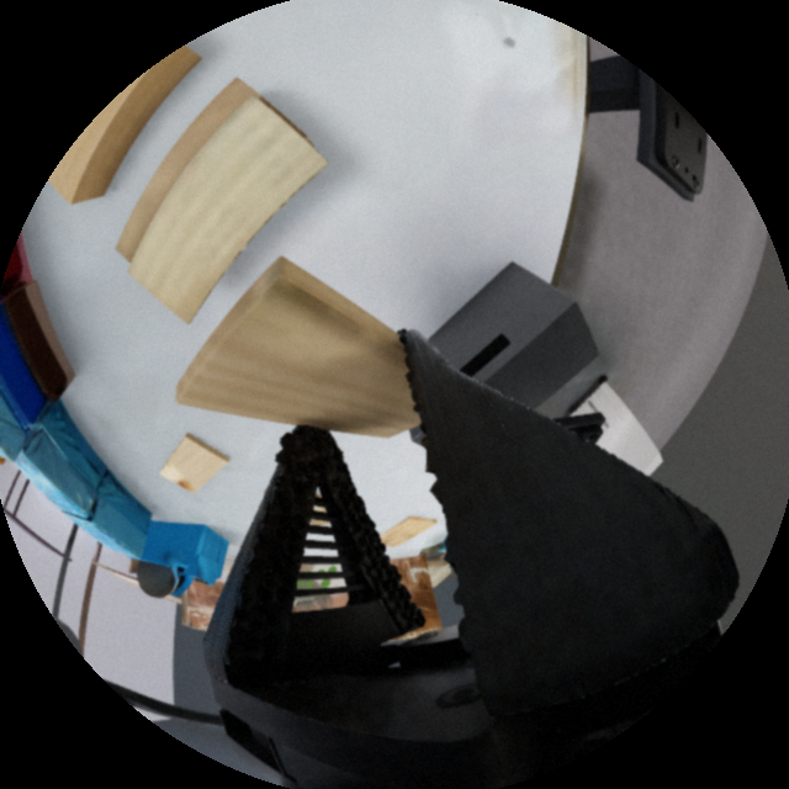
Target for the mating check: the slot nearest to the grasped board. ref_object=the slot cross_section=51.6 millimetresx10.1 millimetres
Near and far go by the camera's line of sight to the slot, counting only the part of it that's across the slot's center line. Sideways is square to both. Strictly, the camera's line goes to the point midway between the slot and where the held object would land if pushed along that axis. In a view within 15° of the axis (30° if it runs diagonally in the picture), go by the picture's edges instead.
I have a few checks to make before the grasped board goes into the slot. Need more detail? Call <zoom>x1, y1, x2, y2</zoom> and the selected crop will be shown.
<zoom>160, 100, 640, 580</zoom>
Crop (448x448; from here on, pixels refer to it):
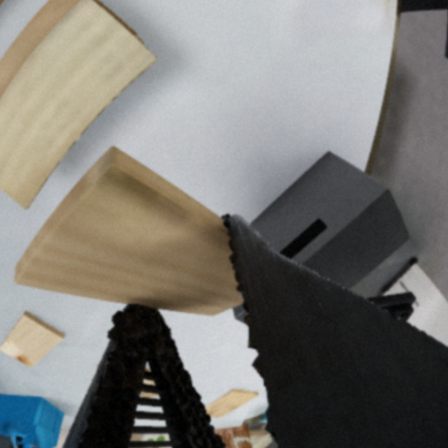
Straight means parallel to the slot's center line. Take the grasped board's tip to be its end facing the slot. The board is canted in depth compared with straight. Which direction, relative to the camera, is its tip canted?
Away from the camera
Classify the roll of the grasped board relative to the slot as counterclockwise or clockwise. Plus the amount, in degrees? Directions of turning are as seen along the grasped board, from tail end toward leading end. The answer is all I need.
clockwise, 11°
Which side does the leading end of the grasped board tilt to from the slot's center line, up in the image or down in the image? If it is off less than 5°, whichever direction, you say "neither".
neither
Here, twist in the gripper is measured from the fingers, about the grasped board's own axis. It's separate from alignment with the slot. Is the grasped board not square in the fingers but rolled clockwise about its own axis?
yes
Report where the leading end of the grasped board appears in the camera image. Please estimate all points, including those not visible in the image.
(249, 294)
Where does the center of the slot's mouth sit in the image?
(286, 254)
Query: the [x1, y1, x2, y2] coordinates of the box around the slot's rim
[250, 217, 327, 289]
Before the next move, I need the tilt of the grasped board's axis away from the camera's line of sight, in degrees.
26°
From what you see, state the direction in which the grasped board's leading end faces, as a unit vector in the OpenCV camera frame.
[0.52, 0.20, 0.83]
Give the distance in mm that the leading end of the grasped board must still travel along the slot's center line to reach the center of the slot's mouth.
9 mm
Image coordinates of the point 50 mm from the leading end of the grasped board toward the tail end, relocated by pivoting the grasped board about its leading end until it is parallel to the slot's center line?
(165, 242)
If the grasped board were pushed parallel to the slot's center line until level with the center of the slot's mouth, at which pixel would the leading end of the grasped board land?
(261, 302)
